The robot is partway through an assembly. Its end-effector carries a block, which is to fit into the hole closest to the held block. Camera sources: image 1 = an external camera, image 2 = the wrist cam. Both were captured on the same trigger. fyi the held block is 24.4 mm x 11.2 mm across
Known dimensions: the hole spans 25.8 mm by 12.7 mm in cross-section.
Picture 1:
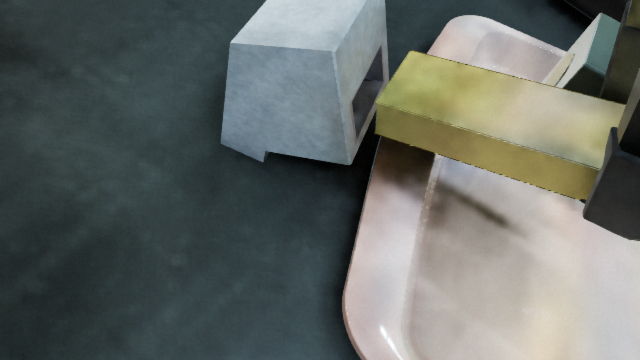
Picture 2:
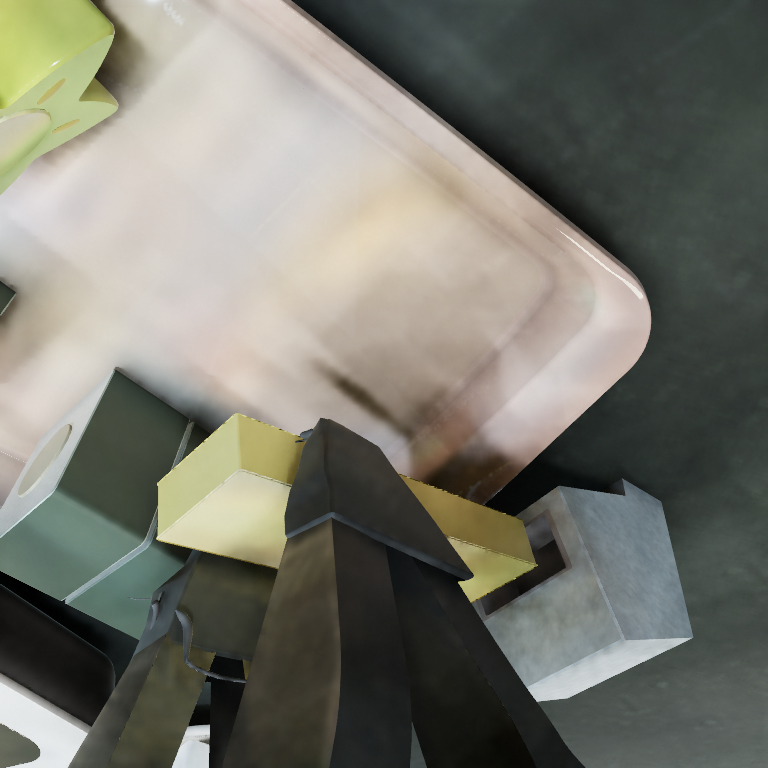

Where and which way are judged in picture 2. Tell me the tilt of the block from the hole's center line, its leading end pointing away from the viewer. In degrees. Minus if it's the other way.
+3
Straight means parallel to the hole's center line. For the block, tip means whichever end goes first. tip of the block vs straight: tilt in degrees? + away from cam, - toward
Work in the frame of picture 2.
+3°
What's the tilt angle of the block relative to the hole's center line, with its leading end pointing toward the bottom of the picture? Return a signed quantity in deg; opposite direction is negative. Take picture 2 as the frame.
+9
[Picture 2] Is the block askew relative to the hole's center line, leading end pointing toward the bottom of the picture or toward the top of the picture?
Down
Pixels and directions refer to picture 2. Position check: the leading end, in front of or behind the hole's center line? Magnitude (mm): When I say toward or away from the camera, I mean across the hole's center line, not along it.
2.2 mm behind
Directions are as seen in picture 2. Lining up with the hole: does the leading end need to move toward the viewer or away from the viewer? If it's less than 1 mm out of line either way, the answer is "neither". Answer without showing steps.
Toward
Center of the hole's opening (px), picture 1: (369, 91)
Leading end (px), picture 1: (392, 90)
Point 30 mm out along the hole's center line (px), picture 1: (483, 103)
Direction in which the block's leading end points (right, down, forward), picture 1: [-0.88, -0.33, 0.33]
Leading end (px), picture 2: (489, 566)
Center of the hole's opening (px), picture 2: (514, 566)
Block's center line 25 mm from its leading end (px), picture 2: (412, 543)
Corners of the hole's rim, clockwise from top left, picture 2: (469, 565), (544, 514), (566, 567), (486, 616)
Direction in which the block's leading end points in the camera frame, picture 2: [0.72, 0.33, 0.61]
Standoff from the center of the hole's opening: 5.8 mm
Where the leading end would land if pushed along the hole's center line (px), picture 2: (507, 567)
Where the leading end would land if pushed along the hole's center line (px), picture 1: (371, 88)
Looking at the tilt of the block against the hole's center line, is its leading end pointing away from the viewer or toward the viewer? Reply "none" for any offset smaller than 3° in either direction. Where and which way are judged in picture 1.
none
